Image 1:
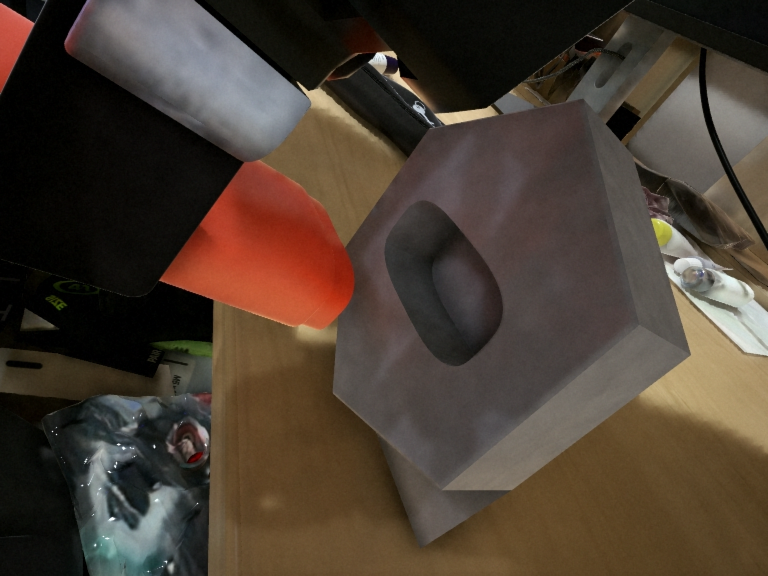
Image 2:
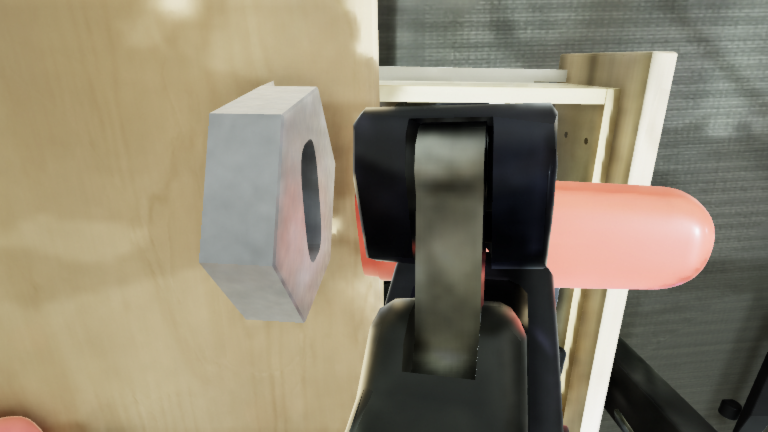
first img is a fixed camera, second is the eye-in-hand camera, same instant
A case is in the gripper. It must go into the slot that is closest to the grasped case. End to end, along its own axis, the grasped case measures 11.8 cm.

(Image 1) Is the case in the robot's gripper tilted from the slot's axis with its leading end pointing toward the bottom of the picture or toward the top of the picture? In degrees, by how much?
4.9° down

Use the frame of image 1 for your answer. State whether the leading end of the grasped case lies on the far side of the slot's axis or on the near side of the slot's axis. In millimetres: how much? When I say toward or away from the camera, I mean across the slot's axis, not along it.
24 mm to the far side

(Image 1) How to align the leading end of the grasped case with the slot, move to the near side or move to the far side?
near side

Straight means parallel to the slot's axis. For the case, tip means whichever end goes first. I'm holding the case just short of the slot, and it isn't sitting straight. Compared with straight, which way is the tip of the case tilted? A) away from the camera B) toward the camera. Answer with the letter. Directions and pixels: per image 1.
A

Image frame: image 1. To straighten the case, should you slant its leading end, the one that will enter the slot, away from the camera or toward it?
toward

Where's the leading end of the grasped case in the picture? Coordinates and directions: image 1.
x=313, y=257

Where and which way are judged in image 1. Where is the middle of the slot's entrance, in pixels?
x=432, y=272

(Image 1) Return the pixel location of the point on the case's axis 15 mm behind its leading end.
x=258, y=230

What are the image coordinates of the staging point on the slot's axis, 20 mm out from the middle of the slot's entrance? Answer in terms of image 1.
x=356, y=239

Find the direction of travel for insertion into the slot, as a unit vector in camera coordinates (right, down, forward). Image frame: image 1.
[0.76, 0.29, 0.58]

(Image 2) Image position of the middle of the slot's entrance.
x=312, y=202

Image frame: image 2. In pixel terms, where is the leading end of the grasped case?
x=364, y=228

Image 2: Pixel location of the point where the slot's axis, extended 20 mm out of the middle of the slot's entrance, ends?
x=369, y=204

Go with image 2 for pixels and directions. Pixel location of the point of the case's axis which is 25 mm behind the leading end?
x=427, y=230

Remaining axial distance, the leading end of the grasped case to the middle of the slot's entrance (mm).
16 mm

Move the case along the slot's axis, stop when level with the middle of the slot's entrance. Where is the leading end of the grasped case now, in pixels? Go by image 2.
x=325, y=227

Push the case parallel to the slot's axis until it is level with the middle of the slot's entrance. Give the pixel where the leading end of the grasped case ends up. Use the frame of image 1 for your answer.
x=365, y=277
